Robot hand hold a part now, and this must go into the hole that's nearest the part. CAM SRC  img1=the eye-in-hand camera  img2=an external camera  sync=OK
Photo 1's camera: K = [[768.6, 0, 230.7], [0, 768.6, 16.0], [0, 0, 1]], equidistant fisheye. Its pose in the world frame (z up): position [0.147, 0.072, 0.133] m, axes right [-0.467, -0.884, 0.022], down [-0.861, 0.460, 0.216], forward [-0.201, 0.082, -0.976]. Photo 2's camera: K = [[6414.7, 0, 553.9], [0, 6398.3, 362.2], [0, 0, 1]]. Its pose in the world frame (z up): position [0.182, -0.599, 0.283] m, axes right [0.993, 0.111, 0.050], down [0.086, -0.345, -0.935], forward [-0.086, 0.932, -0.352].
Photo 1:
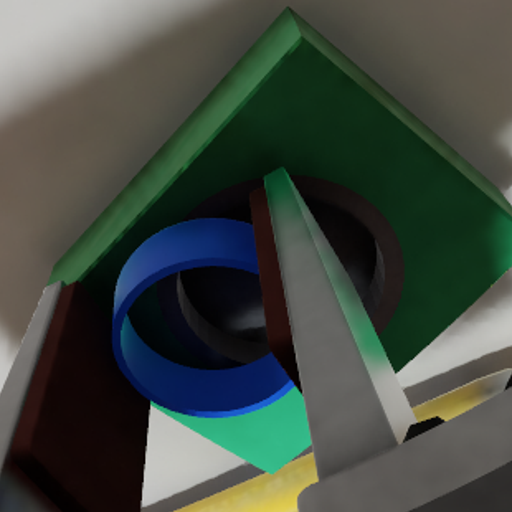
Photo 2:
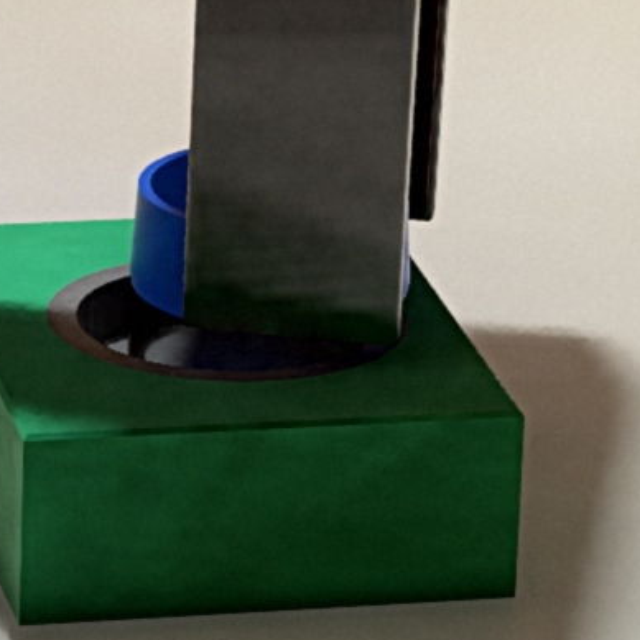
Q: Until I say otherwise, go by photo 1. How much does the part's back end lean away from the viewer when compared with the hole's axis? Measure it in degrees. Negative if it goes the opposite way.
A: -0.4
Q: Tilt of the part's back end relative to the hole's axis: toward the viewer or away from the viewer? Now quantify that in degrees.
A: Toward, 0.4°
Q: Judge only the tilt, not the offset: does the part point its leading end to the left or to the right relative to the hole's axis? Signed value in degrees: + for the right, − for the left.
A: -0.4
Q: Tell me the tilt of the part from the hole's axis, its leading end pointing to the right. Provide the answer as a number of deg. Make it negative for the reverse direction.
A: -0.4
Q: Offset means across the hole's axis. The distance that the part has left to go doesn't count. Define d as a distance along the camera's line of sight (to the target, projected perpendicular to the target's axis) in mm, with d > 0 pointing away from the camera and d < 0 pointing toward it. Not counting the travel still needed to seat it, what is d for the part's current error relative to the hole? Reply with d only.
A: 2
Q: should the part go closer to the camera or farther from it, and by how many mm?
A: closer to the camera, 2 mm
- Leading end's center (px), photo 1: (213, 302)
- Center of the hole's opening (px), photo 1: (281, 287)
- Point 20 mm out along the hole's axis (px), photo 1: (292, 358)
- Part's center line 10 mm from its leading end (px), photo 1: (213, 336)
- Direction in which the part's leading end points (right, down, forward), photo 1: [-0.03, -0.21, 0.98]
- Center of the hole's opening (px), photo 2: (227, 317)
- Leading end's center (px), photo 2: (269, 282)
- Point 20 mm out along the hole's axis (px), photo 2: (232, 155)
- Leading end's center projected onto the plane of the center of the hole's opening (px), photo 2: (269, 286)
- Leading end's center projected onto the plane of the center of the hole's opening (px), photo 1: (213, 300)
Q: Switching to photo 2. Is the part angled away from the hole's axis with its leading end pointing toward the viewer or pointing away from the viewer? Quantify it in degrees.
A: Away, 0.6°
